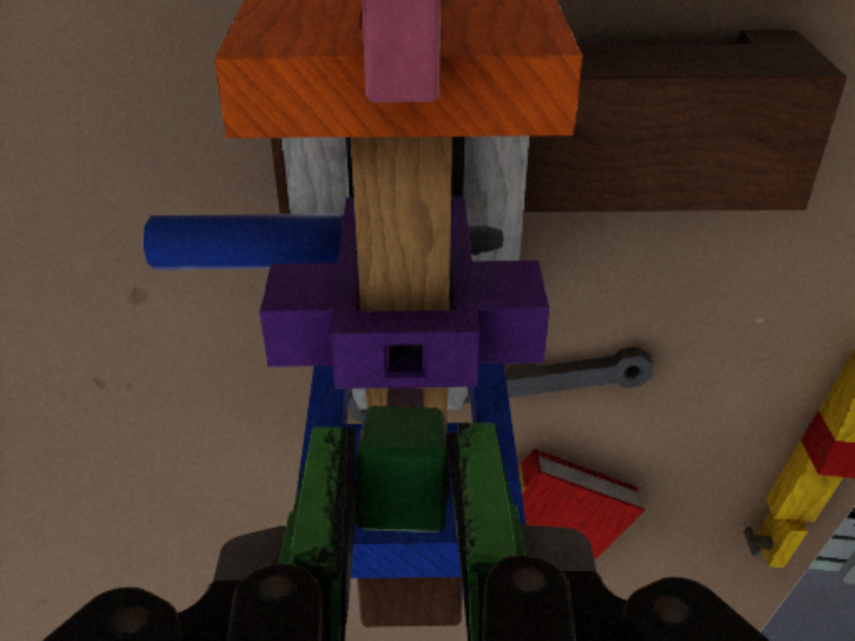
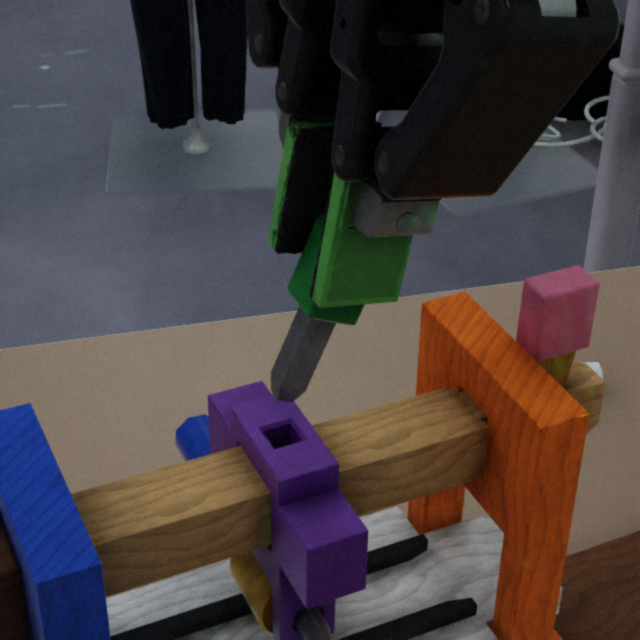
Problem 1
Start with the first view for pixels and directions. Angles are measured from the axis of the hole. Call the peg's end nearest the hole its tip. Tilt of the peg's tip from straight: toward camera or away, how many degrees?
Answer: Away, 24°
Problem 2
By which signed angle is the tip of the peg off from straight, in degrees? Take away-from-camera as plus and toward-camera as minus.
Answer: +24°
